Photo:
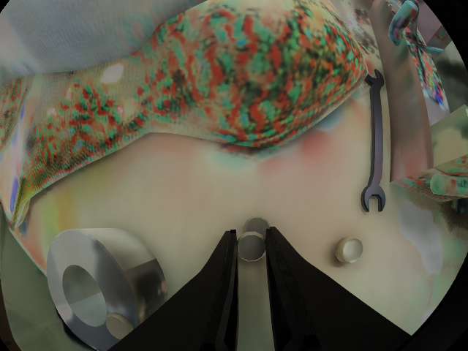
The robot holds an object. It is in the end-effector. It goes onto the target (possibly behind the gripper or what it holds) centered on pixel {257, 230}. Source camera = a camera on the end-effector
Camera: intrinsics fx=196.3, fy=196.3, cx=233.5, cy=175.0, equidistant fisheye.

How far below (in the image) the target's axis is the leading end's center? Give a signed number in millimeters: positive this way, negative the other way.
7.9
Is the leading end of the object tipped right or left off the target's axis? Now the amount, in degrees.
Unclear from this view: somewhere between 23° left and 7° right. A closer look or another angle would help.
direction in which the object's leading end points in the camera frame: [0.06, 0.07, 1.00]
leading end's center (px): [251, 245]
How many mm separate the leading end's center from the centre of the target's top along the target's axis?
Unclear when looking along the axis: about 0 to 10 mm. A side view would settle it.
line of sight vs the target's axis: 5°
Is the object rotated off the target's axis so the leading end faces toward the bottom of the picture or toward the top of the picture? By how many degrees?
Hard to tell from this view: probably between 28° up and 2° down. A closer look or another angle would help.
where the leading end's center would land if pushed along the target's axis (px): [251, 243]
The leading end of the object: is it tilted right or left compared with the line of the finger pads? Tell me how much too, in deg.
Unclear from this view: somewhere between 23° left and 5° right. I'd look again from closer, or from another side.
